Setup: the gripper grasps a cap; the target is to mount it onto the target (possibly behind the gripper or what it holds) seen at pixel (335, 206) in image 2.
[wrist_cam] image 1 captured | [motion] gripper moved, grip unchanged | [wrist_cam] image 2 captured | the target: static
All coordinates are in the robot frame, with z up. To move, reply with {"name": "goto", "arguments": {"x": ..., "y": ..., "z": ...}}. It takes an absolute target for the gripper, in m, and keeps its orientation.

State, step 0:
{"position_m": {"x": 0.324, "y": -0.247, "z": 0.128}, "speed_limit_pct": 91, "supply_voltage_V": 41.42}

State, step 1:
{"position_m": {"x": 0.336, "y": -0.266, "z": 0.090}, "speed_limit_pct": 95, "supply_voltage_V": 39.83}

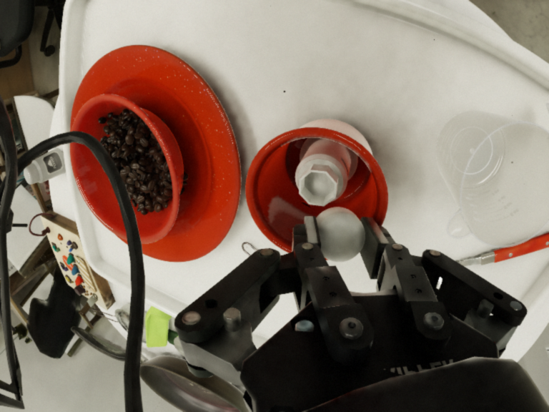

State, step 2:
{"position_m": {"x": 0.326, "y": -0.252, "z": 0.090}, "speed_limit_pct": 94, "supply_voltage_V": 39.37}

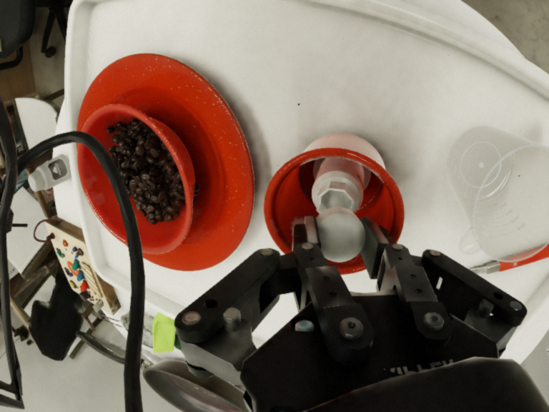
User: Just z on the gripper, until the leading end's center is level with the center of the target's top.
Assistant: {"name": "goto", "arguments": {"x": 0.326, "y": -0.252, "z": 0.073}}

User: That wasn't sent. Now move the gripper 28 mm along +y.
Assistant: {"name": "goto", "arguments": {"x": 0.326, "y": -0.224, "z": 0.090}}

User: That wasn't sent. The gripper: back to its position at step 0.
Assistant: {"name": "goto", "arguments": {"x": 0.324, "y": -0.247, "z": 0.128}}
